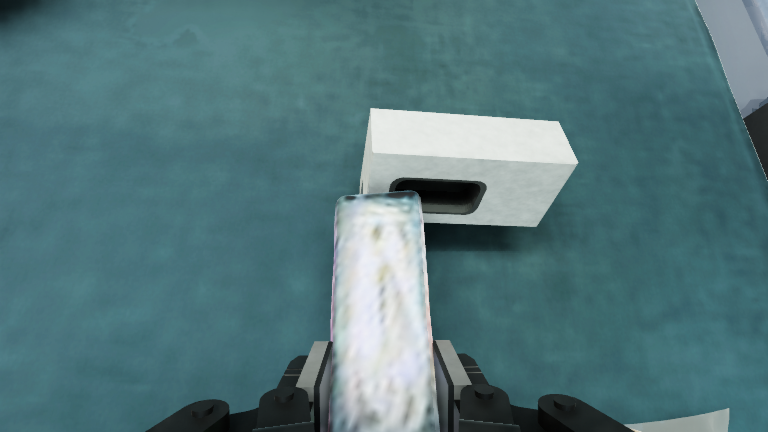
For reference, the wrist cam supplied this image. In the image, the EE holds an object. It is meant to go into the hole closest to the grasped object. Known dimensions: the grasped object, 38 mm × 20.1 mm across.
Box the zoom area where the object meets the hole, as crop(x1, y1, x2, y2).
crop(210, 102, 540, 432)
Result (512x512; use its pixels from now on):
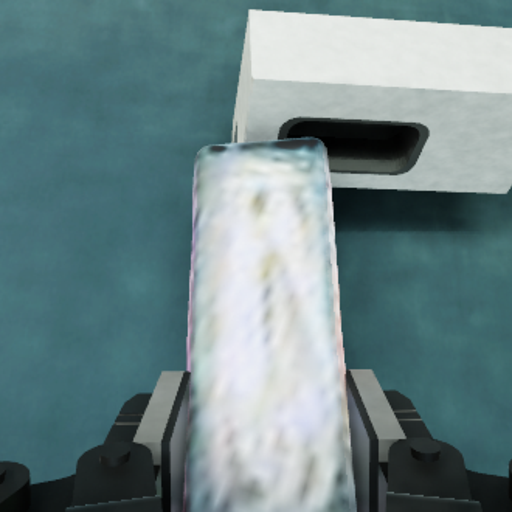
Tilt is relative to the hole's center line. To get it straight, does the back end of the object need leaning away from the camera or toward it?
Toward the camera
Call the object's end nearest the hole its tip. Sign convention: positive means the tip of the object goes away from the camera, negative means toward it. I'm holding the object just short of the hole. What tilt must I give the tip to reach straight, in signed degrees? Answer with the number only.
3
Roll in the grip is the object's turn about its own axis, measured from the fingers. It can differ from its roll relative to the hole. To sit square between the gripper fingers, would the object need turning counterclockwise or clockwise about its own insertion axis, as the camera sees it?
Clockwise
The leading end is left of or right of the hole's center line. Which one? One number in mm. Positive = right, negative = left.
-26
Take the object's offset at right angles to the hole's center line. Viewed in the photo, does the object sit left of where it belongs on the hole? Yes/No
Yes
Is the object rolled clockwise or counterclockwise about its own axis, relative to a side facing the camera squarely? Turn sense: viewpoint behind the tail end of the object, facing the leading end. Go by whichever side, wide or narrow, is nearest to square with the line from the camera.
Counterclockwise
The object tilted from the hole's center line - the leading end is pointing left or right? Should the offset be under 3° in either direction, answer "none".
none
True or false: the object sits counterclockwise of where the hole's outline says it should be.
True.
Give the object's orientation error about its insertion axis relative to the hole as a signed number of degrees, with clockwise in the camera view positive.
-13°
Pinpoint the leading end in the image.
[261, 155]
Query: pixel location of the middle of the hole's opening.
[350, 147]
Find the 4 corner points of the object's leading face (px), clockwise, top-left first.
[197, 142], [319, 131], [321, 166], [208, 176]
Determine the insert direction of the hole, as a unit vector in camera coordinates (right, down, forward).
[-0.04, -0.78, 0.63]
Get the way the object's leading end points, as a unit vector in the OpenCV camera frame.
[-0.03, -0.81, 0.59]
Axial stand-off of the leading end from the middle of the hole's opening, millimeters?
1 mm
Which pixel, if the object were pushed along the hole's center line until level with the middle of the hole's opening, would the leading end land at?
[261, 151]
